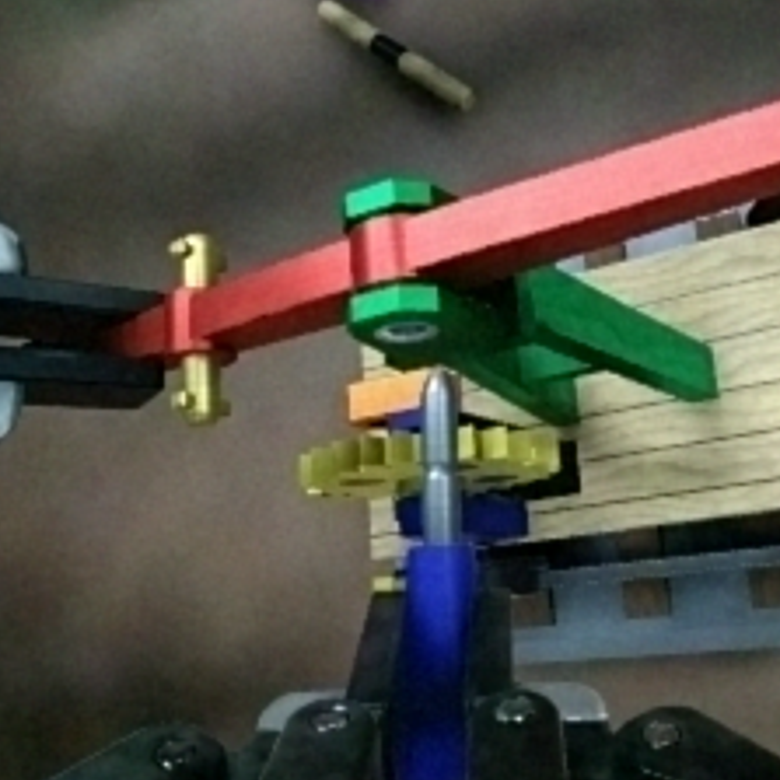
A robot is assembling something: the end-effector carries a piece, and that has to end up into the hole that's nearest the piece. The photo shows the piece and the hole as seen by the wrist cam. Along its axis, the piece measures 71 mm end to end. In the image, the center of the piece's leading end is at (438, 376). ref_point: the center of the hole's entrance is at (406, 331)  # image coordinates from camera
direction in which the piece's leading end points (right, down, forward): [-0.03, -0.97, 0.25]
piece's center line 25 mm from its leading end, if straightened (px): (448, 509)
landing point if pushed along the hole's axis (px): (435, 334)
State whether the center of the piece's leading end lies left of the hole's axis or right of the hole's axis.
right
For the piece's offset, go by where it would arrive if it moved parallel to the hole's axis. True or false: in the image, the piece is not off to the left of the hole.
True
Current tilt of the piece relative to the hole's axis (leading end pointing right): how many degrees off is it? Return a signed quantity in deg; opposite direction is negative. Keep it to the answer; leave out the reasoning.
+3
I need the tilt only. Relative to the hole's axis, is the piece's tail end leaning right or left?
left
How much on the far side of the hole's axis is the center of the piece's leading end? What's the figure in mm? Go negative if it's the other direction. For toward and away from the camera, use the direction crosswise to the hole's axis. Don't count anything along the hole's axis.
+2.7
